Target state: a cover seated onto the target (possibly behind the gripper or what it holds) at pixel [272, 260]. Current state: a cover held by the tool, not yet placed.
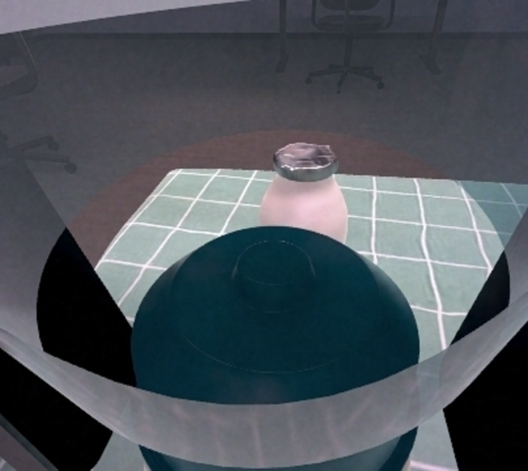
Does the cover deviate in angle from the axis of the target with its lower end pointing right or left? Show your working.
Lower end at (265, 229)
20 mm back along its center line: (245, 30)
If it were straight, that would be at (260, 25)
The difference has a component of 14.2 px left
At about 12.73 px/mm, that's 14.2 / 12.73 = 1.1 mm
Its rear end leans asin(1.1 / 20) = 3° that way, so its lower end points right
=> right

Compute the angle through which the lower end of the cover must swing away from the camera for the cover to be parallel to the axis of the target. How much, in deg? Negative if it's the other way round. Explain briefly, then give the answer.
Lower end at (265, 229)
20 mm back along its center line: (245, 30)
If it were straight, that would be at (260, 25)
The difference has a component of 3.7 px toward the camera
At about 2.0 px/mm, that's 3.7 / 2.0 = 1.8 mm
Its rear end leans asin(1.8 / 20) = 5° that way, so its lower end points away from the camera
=> -5

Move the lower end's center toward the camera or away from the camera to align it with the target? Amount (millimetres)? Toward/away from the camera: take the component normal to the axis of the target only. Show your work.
Lower end at (265, 229), target at (272, 260)
Gap along the axis ≈ 9.7 mm
Pushed straight on, it lands at (266, 292)
Its miss has a component of 32.4 px toward the camera
Scale that way ≈ 5.1 px/mm
Offset = 32.4 / 5.1 = 6.4 mm
=> 6.4 mm away

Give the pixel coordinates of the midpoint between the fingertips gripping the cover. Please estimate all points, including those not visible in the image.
(274, 432)

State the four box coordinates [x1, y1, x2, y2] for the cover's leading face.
[36, 129, 512, 470]

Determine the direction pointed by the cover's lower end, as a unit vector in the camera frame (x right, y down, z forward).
[0.08, 0.75, 0.66]

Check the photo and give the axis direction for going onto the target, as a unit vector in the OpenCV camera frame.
[0.02, 0.81, 0.59]

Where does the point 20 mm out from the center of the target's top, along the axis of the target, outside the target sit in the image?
(270, 117)

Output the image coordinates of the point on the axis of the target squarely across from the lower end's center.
(272, 199)
